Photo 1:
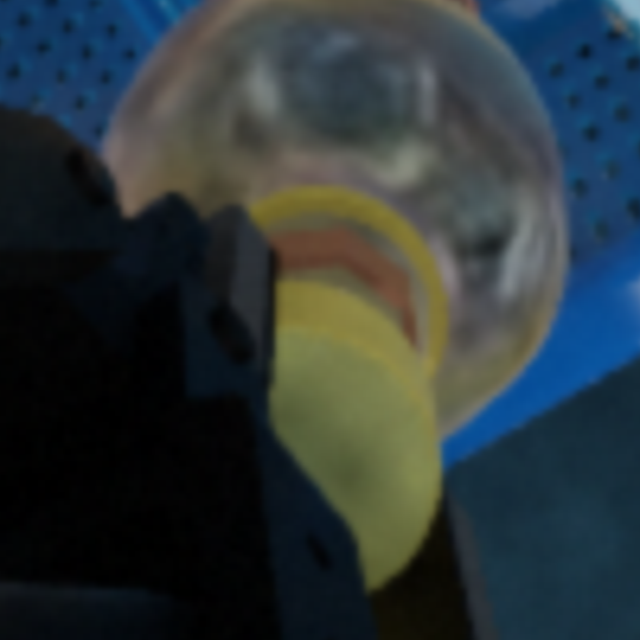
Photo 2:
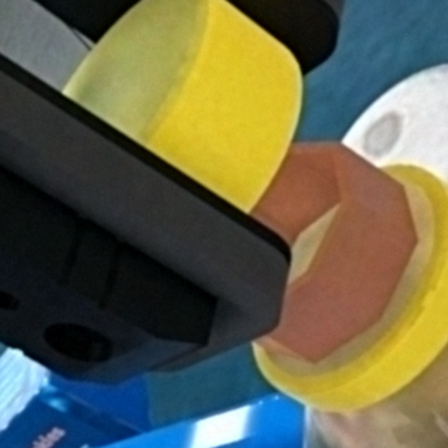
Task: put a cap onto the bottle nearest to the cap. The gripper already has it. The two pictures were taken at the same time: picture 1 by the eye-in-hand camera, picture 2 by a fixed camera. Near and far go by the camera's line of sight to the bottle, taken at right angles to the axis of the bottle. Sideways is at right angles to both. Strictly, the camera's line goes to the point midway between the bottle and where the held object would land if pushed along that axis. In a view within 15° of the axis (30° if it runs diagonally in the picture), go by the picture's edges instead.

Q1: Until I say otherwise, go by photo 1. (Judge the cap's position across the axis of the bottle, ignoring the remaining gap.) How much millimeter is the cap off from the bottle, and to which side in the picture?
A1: 2.1 mm to the left

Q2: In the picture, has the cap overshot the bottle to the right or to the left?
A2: It has overshot to the left.

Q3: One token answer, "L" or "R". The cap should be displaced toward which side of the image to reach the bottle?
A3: R

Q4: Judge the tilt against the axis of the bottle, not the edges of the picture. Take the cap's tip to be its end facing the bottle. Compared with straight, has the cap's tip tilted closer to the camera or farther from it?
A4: Closer to the camera.

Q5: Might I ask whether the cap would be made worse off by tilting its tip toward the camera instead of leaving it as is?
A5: Yes

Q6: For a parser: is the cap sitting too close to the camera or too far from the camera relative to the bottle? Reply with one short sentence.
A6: It is too far from the camera.

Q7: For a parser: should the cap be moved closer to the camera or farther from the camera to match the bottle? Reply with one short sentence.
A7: It should be moved closer to the camera.

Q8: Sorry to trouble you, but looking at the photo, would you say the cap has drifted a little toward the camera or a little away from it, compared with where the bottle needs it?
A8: away
